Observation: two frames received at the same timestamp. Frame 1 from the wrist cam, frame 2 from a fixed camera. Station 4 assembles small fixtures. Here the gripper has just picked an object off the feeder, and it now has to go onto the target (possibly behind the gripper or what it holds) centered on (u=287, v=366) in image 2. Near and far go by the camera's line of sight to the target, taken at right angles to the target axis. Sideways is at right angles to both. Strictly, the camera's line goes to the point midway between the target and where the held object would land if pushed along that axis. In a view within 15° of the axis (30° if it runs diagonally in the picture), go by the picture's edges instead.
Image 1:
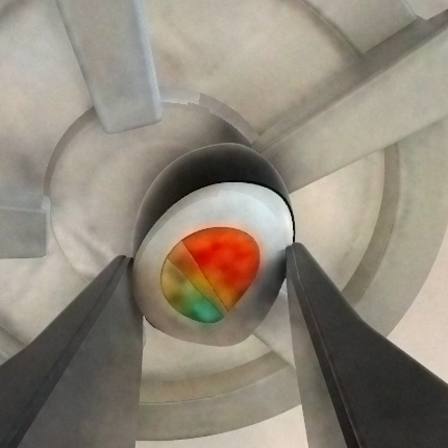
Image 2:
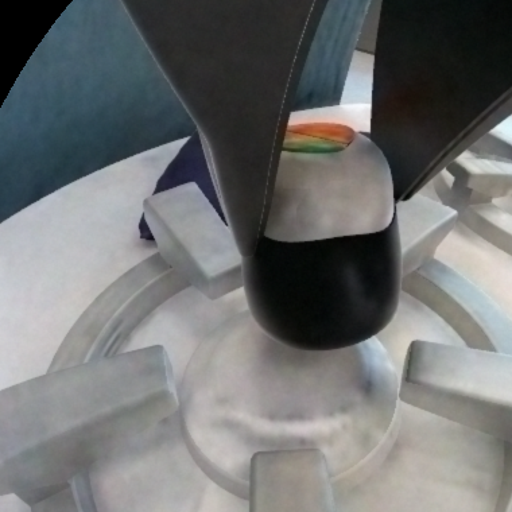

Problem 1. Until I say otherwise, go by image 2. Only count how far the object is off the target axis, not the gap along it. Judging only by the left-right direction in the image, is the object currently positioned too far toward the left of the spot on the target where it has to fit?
No
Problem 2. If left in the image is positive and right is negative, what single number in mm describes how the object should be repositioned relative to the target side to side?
+6.6 mm
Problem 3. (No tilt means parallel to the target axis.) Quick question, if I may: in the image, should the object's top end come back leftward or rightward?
It should come back 4° rightward.
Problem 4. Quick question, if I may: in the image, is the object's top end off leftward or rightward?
It is off 4° leftward.
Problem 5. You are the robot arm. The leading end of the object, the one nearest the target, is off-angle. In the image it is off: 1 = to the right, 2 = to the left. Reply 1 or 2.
1
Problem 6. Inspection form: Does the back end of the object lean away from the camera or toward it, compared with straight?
The back end leans 4° away from the camera.
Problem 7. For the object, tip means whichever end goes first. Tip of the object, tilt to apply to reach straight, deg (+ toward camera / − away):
-4°
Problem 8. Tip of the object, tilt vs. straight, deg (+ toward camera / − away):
4°
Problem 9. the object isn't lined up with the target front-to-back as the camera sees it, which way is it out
back, away from the camera
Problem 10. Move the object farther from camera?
No
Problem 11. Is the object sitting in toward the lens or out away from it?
out
